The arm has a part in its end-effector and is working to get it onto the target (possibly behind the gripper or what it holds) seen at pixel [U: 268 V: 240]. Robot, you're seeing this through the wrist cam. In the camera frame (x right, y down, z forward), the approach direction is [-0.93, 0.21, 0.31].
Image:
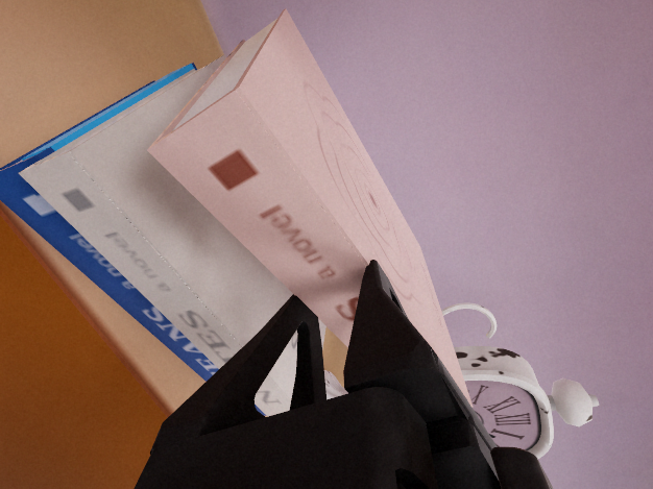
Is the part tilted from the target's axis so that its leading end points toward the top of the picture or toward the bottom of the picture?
down
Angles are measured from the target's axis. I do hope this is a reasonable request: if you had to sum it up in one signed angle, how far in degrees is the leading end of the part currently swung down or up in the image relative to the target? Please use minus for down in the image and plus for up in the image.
-11°
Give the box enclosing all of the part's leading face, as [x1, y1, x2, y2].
[146, 41, 421, 420]
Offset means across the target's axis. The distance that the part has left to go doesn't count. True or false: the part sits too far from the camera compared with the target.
False
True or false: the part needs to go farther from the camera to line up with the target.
True
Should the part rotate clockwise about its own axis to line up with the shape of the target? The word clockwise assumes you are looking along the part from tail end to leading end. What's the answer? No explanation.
yes
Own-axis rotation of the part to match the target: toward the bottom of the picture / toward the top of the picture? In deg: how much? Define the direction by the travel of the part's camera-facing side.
up, 4°
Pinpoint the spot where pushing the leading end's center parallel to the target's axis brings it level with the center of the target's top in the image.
(263, 251)
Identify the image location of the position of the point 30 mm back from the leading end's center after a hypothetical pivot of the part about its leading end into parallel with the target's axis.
(376, 225)
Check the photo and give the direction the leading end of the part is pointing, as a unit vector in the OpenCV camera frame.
[-0.86, 0.40, 0.31]
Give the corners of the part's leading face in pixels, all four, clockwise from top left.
(241, 41), (388, 260), (421, 420), (146, 150)
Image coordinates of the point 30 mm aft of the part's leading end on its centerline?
(373, 216)
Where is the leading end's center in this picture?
(333, 235)
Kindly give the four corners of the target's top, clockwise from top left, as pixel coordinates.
(69, 150), (224, 53), (335, 270), (311, 423)
